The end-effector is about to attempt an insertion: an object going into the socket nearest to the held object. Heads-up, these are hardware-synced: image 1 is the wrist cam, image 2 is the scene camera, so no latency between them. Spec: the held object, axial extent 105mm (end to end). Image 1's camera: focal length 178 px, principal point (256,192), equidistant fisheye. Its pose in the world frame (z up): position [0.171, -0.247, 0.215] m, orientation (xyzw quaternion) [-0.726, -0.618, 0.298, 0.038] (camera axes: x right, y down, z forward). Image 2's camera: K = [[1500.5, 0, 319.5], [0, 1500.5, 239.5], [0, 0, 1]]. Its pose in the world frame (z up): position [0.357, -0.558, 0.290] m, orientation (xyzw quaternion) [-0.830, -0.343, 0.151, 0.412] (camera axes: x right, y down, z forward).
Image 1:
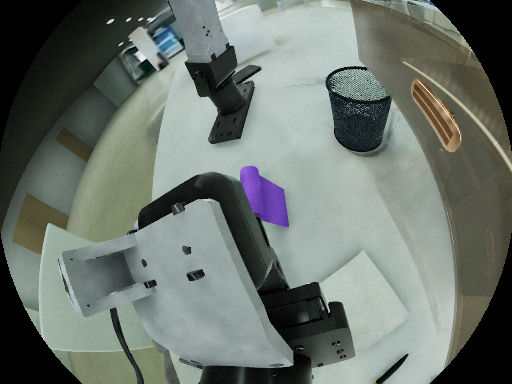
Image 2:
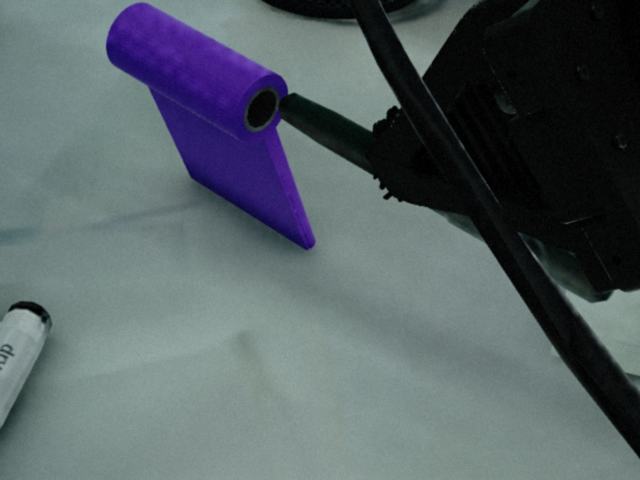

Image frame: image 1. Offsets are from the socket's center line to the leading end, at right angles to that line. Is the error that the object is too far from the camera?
No

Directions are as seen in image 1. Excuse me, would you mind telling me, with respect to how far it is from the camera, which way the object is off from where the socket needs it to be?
Too near the camera
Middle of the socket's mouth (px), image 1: (251,216)
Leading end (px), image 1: (256,217)
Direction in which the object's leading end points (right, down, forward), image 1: [-0.28, -0.88, 0.39]
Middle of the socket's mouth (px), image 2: (261,109)
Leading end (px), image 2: (282,102)
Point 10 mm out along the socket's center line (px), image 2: (287,123)
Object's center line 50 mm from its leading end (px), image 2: (433,186)
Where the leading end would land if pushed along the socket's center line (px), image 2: (275,98)
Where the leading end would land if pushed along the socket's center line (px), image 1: (255,214)

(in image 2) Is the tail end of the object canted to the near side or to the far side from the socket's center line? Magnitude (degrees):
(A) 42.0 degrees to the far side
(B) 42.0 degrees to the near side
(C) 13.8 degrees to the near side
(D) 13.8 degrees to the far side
D

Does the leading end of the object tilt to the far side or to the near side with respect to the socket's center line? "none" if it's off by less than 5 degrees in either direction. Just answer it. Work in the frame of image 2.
Near side

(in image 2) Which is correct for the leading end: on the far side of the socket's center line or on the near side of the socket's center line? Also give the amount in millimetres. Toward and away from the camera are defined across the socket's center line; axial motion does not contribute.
Far side, 3.1 mm

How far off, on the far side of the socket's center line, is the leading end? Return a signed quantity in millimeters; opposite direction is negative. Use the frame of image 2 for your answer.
+3.1
